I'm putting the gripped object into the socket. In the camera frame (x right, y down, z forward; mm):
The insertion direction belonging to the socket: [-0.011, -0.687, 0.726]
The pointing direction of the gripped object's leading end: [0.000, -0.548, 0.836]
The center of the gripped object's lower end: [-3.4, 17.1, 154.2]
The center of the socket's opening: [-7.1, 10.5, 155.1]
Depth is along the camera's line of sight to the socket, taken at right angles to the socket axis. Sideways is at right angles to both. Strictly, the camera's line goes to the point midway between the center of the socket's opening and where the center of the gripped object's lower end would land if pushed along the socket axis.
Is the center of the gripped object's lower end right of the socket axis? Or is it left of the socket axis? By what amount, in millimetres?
Right, 4 mm
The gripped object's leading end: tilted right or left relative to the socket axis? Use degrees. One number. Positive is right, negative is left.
1.0
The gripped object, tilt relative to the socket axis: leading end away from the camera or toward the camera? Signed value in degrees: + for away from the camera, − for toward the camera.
10.1
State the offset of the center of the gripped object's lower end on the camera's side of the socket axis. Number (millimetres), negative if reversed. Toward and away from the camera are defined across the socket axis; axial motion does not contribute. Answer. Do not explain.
-4
